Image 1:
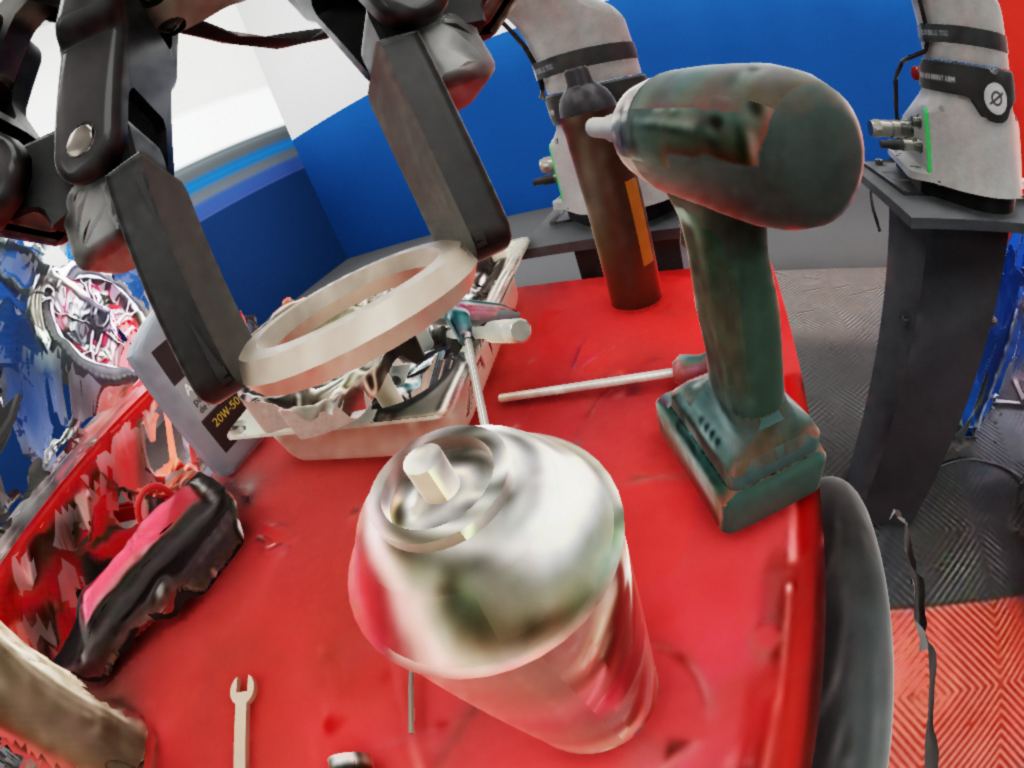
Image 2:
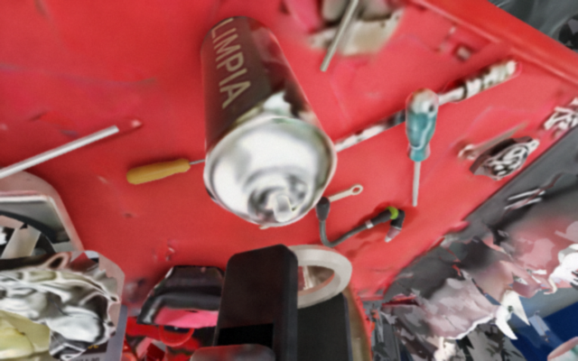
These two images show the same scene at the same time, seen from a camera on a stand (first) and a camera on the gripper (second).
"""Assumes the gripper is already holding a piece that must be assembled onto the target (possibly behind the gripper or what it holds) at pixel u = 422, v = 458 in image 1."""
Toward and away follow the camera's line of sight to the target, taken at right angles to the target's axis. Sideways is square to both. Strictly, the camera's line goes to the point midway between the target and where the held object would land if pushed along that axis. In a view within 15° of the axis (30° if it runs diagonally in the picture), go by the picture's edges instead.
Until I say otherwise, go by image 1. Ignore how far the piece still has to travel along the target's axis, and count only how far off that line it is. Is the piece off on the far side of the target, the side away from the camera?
Yes

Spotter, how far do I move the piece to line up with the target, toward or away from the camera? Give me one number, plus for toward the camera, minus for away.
+1.1 mm

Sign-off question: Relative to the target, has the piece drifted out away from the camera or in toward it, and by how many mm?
Out away from the camera, 1.1 mm

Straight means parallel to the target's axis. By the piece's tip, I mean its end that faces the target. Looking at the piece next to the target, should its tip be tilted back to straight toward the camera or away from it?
Its tip should be tilted back away from the camera.

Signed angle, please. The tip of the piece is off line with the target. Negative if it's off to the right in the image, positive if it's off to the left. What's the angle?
2°

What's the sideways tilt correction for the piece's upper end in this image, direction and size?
Left, 2°

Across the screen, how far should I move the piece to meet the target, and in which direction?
2.7 mm to the left

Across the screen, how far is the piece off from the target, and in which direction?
2.7 mm to the right
